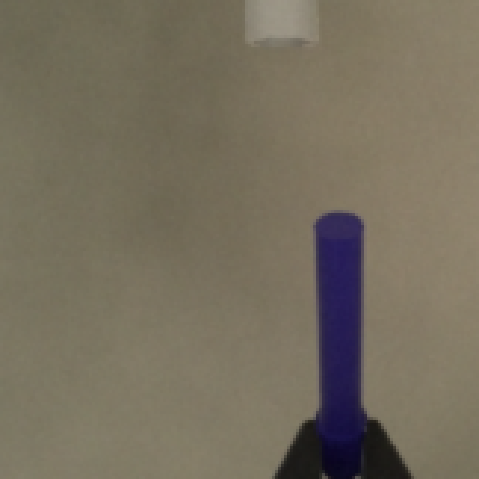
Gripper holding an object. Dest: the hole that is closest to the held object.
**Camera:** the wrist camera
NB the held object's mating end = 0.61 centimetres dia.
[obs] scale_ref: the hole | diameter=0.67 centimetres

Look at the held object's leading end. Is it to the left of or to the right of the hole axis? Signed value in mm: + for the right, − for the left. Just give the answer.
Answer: 6
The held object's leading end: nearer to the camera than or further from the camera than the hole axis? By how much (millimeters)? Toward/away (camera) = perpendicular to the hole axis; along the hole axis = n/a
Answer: 3 mm further
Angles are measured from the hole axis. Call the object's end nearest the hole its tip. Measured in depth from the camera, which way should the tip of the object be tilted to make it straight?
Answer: Away from the camera
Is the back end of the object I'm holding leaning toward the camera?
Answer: No.
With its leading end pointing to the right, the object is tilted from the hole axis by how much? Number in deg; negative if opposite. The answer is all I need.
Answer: -1
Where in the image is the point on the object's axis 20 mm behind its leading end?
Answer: (340, 341)
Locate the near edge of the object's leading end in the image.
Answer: (340, 240)
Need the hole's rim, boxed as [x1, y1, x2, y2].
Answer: [252, 38, 312, 47]
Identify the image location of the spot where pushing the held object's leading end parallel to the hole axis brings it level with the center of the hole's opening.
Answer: (335, 45)
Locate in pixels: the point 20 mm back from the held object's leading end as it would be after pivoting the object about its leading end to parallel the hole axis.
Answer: (342, 384)
